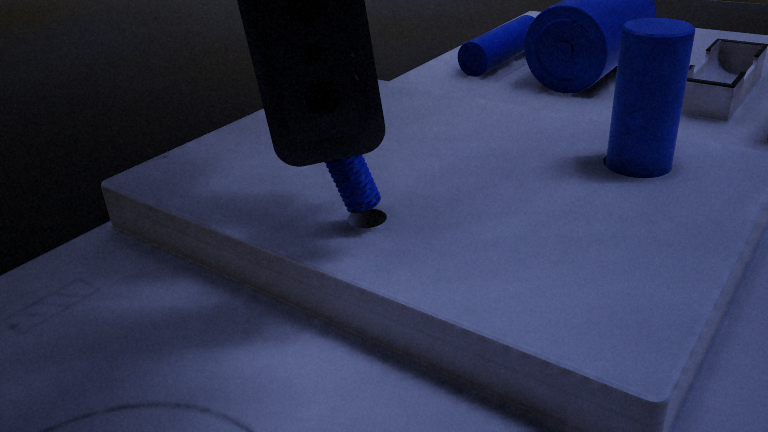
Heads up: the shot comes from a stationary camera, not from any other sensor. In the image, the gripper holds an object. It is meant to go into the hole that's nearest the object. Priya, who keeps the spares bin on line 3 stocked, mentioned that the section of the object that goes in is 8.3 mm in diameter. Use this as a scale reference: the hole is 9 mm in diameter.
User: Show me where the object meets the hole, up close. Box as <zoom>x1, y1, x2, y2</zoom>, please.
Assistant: <zoom>280, 130, 420, 270</zoom>
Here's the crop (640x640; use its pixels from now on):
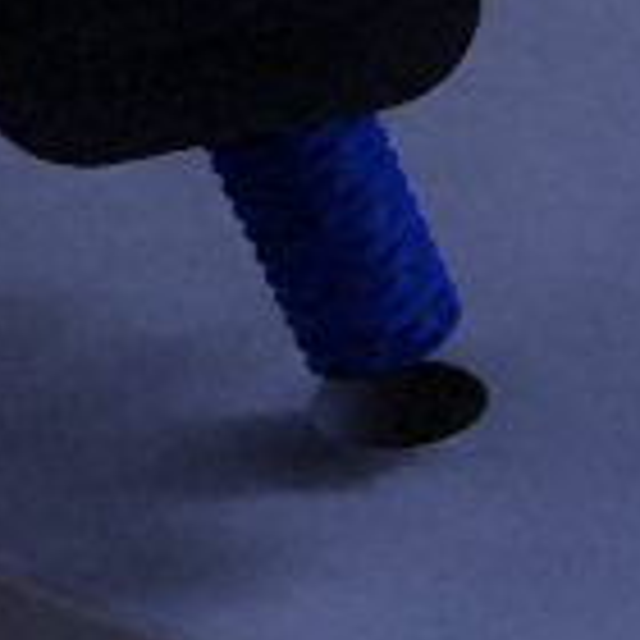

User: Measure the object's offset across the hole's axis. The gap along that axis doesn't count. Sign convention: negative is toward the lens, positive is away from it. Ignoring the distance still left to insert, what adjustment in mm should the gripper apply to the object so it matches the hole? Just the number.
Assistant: 3.6

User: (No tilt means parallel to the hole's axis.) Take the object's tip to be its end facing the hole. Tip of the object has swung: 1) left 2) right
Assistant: 2

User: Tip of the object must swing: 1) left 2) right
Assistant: 1

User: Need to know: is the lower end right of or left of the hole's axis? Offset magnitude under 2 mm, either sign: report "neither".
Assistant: neither
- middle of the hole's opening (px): (397, 400)
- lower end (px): (386, 338)
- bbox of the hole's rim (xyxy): [310, 358, 484, 445]
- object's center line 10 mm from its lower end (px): (308, 169)
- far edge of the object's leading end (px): (383, 298)
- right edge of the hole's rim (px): (485, 394)
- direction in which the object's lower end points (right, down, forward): [0.36, 0.80, 0.48]
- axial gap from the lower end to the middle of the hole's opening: 5.6 mm
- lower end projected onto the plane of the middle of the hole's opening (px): (393, 437)
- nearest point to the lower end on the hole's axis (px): (390, 303)
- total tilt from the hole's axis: 18°
